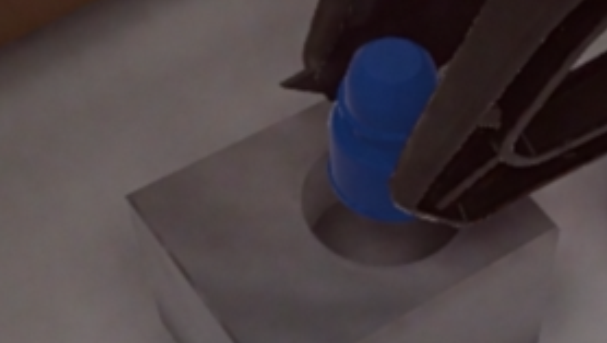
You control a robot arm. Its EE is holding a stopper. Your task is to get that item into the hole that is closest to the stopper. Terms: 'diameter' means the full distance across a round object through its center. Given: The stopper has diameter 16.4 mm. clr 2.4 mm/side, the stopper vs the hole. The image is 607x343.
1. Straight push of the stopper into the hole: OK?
Yes. It's lined up and straight, so push it straight in.
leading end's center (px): (394, 169)
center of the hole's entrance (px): (385, 198)
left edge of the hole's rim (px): (300, 197)
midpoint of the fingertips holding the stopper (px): (379, 142)
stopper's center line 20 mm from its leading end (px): (392, 60)
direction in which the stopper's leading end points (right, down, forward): [-0.10, 0.53, 0.84]
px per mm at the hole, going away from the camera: 6.3
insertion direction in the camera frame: [-0.12, 0.53, 0.84]
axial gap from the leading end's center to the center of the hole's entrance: 4.1 mm
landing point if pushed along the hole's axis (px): (394, 189)
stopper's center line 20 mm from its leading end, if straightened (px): (395, 59)
